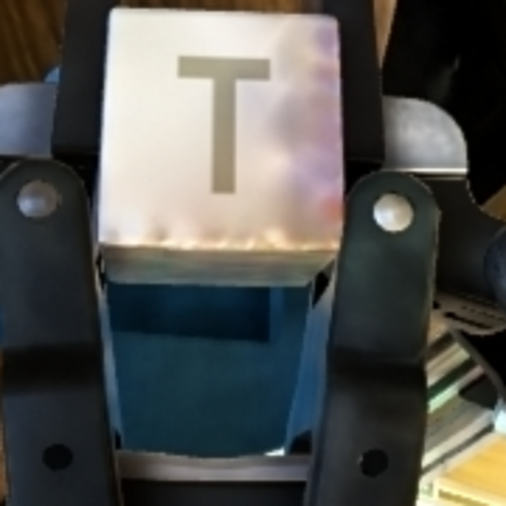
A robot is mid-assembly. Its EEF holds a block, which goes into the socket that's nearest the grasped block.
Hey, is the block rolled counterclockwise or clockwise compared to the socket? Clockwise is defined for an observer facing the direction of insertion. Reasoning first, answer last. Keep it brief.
Across its leading end, its midline runs from (111, 182) to (306, 187)
Matched to the socket, that would run from (111, 177) to (306, 191)
So it's rolled about 3° counterclockwise
=> Counterclockwise
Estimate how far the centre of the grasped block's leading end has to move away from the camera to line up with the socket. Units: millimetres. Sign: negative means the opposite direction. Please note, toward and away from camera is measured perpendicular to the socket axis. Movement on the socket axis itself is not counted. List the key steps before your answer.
Leading end at (209, 185), socket at (193, 247)
Gap along the axis ≈ 21.2 mm
Pushed straight in, it lands at (197, 235)
Its miss has a component of 12.1 px away from the camera
Scale that way ≈ 5.43 px/mm
Offset = 12.1 / 5.43 = 2.2 mm
=> -2.2
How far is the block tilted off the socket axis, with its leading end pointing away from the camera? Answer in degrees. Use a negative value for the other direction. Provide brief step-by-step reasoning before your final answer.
Leading end at (209, 185)
20 mm back along its center line: (216, 148)
If it were straight, that would be at (224, 123)
The difference has a component of 24.4 px toward the camera
At about 6.74 px/mm, that's 24.4 / 6.74 = 3.6 mm
Its rear end leans asin(3.6 / 20) = 10° that way, so its leading end points away from the camera
=> 10
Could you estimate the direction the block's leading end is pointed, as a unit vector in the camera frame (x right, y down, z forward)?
[-0.08, 0.41, 0.91]
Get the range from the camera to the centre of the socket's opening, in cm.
16.0 cm
